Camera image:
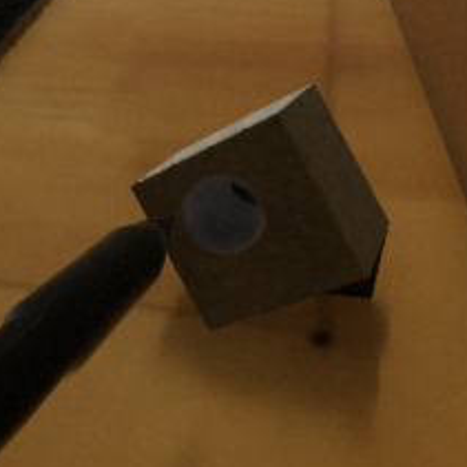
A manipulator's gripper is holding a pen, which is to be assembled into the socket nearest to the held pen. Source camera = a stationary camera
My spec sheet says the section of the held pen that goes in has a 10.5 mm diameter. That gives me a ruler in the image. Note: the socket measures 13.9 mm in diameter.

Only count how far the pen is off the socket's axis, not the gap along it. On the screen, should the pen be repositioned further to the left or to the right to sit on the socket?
It should be repositioned further to the right.

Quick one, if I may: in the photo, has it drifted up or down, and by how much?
Up, 3.9 mm
